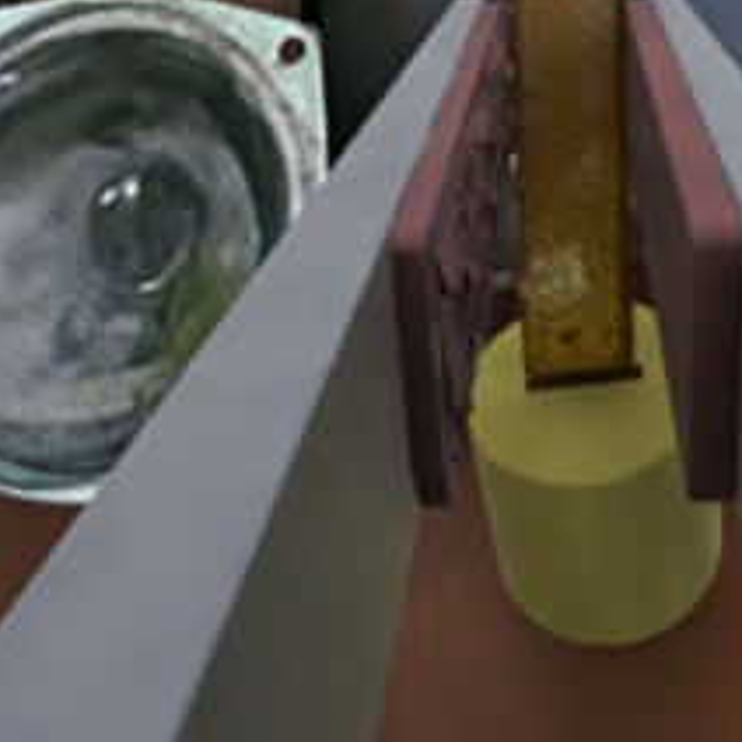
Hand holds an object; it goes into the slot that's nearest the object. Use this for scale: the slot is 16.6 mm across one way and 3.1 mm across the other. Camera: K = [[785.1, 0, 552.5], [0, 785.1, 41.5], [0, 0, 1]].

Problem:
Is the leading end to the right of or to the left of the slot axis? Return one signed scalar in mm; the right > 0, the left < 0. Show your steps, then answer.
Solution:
Leading end at (578, 370), slot at (584, 377)
Gap along the axis ≈ 1.2 mm
Pushed straight in, it lands at (579, 377)
Its miss has a component of 4.7 px to the left
Scale that way ≈ 7.2 px/mm
Offset = 4.7 / 7.2 = 0.7 mm
So: -0.7
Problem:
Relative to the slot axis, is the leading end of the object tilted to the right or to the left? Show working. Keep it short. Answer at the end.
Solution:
Leading end at (578, 370)
50 mm back along its center line: (564, 23)
If it were straight, that would be at (523, 33)
The difference has a component of 42.6 px to the right
At about 8.42 px/mm, that's 42.6 / 8.42 = 5.1 mm
Its tail end leans asin(5.1 / 50) = 6° that way, so its leading end points to the left
So: left
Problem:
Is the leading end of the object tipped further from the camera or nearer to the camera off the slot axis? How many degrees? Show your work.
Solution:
If it were straight, the object would be seen about 48° from end-on
It's seen about 50° from end-on
Its tail end leans 50 - 48 = 2° further from the camera, so its leading end points nearer to the camera
So: nearer, 2°
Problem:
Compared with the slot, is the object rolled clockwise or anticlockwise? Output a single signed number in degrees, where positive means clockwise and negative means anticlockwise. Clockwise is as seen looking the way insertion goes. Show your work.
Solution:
Across its leading end, its midline runs from (523, 371) to (633, 369)
Matched to the slot, that would run from (523, 372) to (632, 368)
So it's rolled about 1° clockwise
So: 1
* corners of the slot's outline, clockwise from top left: (525, 376), (642, 362), (644, 379), (524, 392)
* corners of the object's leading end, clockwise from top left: (523, 366), (632, 364), (633, 374), (523, 376)
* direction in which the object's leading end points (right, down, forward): [0.04, 0.96, 0.29]
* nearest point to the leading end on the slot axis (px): (583, 371)
